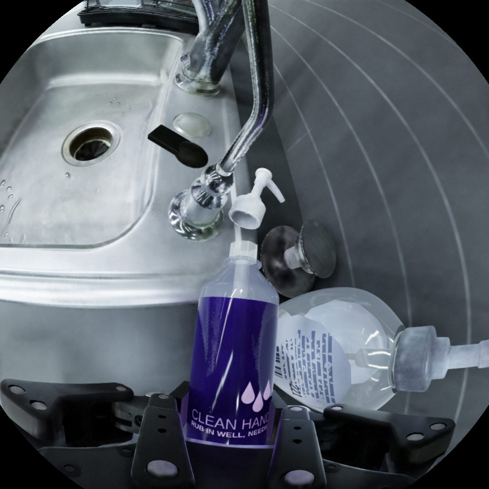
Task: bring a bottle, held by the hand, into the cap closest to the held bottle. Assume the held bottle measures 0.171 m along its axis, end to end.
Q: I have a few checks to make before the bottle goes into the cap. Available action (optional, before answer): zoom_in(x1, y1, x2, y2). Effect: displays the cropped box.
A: zoom_in(160, 170, 320, 330)
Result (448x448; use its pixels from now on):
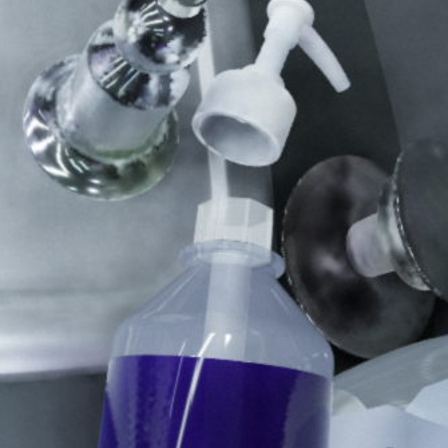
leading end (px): [236, 213]
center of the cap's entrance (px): [234, 140]
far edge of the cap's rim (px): [228, 157]
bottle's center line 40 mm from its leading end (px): [219, 384]
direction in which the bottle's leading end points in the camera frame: [0.09, -0.90, 0.43]
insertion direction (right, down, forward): [0.35, -0.84, 0.41]
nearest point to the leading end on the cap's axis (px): [205, 205]
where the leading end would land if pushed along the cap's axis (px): [264, 146]
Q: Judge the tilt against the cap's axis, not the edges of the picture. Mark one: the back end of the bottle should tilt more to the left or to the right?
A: left
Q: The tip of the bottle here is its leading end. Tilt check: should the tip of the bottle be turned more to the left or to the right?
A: right
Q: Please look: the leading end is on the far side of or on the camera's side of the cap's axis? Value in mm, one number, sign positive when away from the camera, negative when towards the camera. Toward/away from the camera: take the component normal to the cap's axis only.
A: -2.8
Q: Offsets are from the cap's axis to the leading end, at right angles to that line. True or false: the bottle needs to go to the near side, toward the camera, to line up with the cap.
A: False
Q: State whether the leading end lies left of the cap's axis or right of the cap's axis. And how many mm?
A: right, 7.4 mm
